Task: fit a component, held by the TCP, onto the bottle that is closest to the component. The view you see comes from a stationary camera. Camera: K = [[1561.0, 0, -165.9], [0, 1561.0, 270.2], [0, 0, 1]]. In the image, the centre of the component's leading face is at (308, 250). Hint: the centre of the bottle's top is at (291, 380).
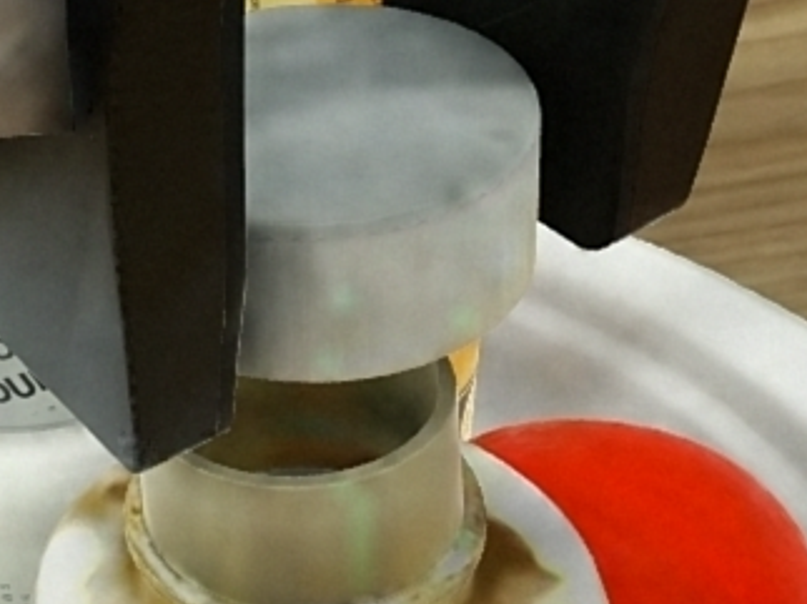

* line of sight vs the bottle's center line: 51°
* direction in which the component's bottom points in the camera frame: [0.19, 0.80, 0.57]

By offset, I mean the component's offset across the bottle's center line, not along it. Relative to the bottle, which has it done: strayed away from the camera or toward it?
away
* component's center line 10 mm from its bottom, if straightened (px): (301, 117)
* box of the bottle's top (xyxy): [133, 289, 458, 484]
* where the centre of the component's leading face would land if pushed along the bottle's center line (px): (313, 373)

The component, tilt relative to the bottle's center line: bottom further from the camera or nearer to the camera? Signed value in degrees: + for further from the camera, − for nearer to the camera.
+2
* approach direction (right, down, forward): [0.20, 0.82, 0.54]
